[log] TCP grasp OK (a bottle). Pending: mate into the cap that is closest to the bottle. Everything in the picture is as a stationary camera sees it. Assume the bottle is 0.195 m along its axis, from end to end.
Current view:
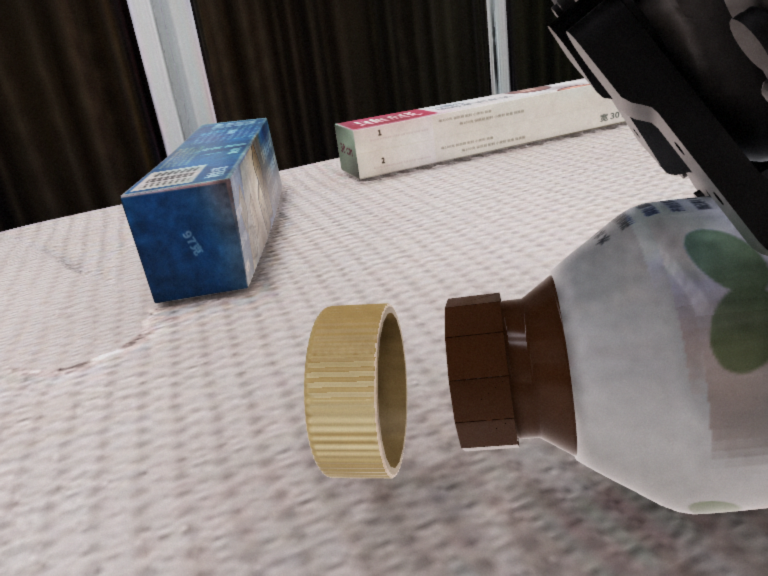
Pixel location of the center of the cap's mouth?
[393, 389]
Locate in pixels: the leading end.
[456, 374]
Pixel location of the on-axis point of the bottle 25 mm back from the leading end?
[576, 362]
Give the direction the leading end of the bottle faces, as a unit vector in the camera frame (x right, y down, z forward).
[-0.97, 0.13, 0.20]
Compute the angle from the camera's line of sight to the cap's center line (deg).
79
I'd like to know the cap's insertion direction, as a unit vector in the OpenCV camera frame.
[-0.98, 0.05, 0.19]
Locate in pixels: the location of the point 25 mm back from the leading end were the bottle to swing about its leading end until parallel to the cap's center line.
[577, 371]
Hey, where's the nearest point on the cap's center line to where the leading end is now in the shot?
[458, 387]
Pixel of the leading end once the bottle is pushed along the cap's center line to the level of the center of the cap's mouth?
[391, 375]
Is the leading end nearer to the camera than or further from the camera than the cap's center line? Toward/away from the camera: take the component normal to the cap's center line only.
Nearer
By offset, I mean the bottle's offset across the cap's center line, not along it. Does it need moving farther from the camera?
Yes.
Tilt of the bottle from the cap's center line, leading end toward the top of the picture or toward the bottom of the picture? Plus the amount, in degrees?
4° down
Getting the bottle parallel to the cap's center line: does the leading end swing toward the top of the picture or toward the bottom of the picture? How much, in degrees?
4° up
